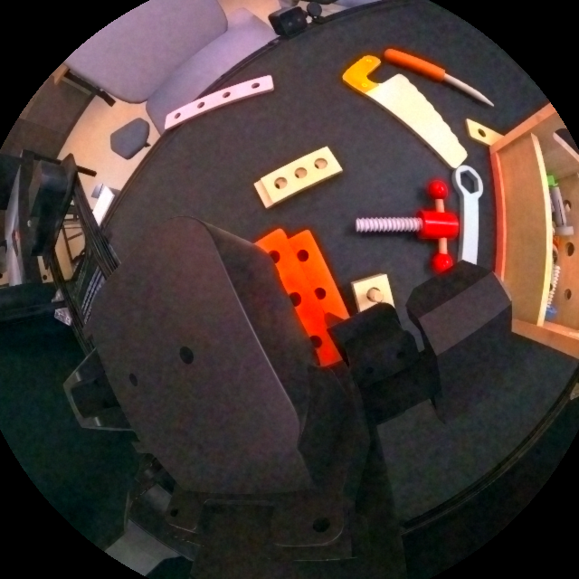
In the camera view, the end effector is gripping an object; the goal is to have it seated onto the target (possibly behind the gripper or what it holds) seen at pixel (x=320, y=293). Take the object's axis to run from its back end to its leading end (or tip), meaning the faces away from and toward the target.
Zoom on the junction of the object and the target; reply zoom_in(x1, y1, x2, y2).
zoom_in(200, 140, 460, 400)
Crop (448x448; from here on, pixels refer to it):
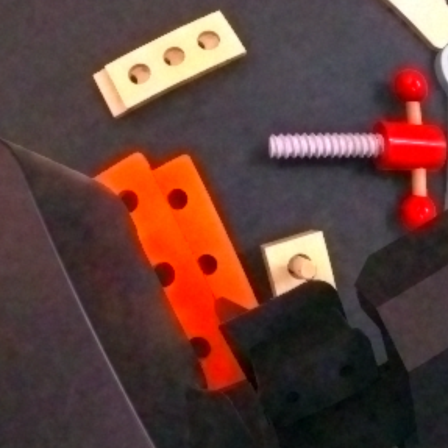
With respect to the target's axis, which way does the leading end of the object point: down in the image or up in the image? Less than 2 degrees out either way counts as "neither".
down
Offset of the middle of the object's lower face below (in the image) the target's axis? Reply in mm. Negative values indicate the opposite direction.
3.0
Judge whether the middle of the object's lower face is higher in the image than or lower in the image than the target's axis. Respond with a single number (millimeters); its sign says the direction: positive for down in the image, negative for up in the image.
3.0
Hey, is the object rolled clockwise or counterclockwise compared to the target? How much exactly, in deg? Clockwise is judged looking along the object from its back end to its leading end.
2.4 degrees counterclockwise
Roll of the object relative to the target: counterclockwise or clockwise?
counterclockwise
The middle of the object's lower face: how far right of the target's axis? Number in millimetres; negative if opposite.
-17.5
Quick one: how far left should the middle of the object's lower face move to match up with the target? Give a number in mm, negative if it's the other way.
-17.5
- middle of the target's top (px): [207, 263]
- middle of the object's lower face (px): [166, 275]
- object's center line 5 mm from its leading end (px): [164, 276]
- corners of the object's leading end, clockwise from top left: [88, 185], [143, 153], [250, 372], [188, 397]
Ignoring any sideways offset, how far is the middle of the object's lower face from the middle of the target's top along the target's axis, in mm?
Can't tell exactly from nearly end-on: about 16 to 36 mm. A side view would help.
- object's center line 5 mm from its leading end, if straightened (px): [165, 277]
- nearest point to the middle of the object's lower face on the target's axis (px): [206, 269]
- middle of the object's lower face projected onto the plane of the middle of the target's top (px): [173, 268]
